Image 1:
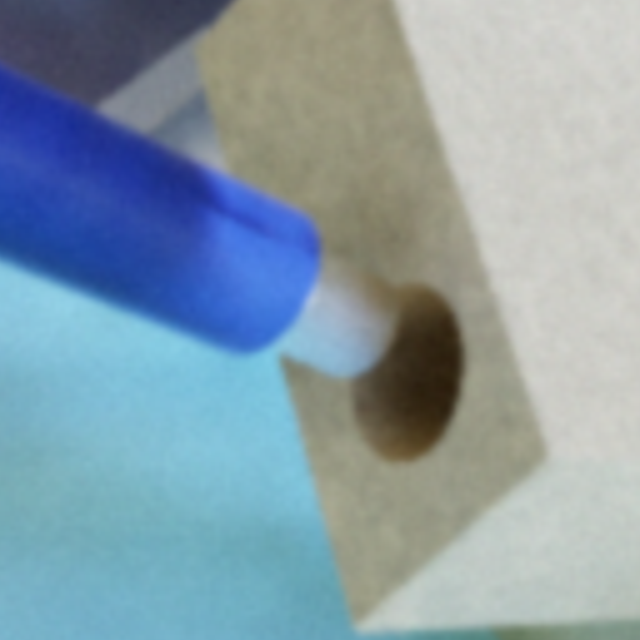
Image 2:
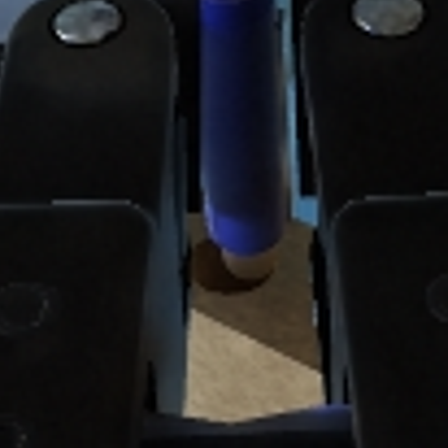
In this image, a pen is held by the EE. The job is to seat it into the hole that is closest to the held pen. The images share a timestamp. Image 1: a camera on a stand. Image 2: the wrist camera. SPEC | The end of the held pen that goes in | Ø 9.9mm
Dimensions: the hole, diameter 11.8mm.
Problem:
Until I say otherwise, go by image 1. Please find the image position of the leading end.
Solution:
(368, 330)
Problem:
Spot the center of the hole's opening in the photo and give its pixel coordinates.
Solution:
(405, 372)
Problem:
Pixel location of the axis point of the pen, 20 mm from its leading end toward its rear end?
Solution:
(123, 223)
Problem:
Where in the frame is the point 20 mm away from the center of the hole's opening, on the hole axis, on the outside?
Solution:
(126, 355)
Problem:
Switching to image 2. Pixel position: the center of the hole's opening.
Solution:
(231, 261)
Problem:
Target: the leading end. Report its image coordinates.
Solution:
(250, 259)
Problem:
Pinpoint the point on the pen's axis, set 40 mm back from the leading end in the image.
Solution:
(238, 73)
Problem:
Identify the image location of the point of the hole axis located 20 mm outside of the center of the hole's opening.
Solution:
(223, 144)
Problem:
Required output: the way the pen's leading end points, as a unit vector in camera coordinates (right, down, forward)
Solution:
[0.05, 0.68, 0.73]
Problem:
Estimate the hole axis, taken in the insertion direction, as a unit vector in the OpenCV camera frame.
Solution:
[0.06, 0.85, 0.52]
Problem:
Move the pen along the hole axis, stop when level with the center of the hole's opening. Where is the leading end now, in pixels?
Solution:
(251, 270)
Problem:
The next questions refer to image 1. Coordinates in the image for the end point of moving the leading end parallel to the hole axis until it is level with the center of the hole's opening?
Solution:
(393, 332)
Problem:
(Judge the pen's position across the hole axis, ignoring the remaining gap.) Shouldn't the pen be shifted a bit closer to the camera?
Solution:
Yes
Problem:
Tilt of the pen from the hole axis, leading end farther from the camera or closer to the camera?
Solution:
farther
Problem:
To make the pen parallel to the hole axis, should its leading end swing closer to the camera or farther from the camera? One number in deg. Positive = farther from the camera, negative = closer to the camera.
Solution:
-5
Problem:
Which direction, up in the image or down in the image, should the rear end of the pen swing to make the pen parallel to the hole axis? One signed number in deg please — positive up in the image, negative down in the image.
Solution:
-15
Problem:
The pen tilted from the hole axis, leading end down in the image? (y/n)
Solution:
yes
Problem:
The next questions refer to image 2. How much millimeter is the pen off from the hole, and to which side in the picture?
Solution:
2 mm to the right
